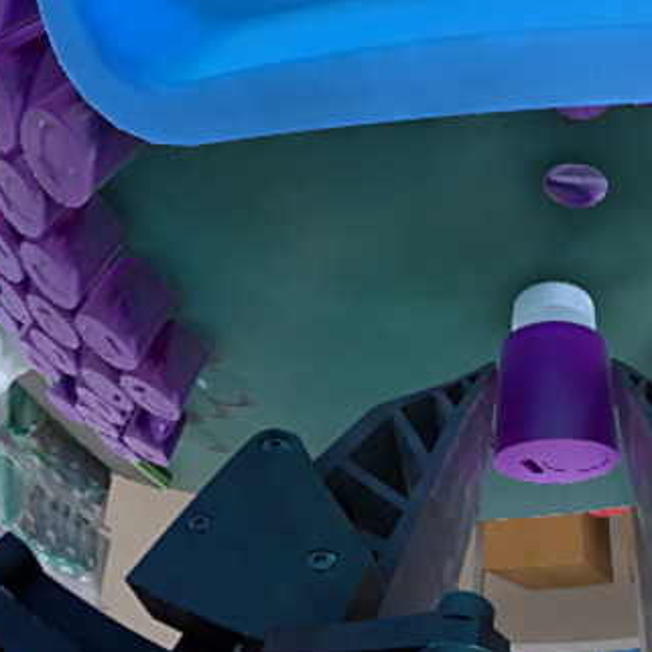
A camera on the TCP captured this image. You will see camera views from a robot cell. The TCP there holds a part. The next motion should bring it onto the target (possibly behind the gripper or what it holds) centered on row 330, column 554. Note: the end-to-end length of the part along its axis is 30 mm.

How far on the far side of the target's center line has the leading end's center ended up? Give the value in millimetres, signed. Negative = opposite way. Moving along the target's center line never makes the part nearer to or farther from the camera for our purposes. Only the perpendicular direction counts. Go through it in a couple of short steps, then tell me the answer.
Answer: Leading end at [553, 352], target at [554, 330]
Gap along the axis ≈ 11.8 mm
Pushed straight on, it lands at [552, 318]
Its miss has a component of 12.4 px towards the camera
Scale that way ≈ 2.41 px/mm
Offset = 12.4 / 2.41 = 5.1 mm
=> -5.1

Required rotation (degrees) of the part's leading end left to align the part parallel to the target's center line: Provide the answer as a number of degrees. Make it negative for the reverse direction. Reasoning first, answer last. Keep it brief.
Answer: Leading end at [553, 352]
30 mm back along its center line: [556, 463]
If it were straight, that would be at [556, 459]
The difference has a component of 0.0 px right
At about 4.68 px/mm, that's 0.0 / 4.68 = 0.0 mm
Its back end leans asin(0.0 / 30) = 0° that way
=> 0

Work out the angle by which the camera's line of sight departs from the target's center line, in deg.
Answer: 49

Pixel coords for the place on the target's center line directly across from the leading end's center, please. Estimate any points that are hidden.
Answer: [555, 364]
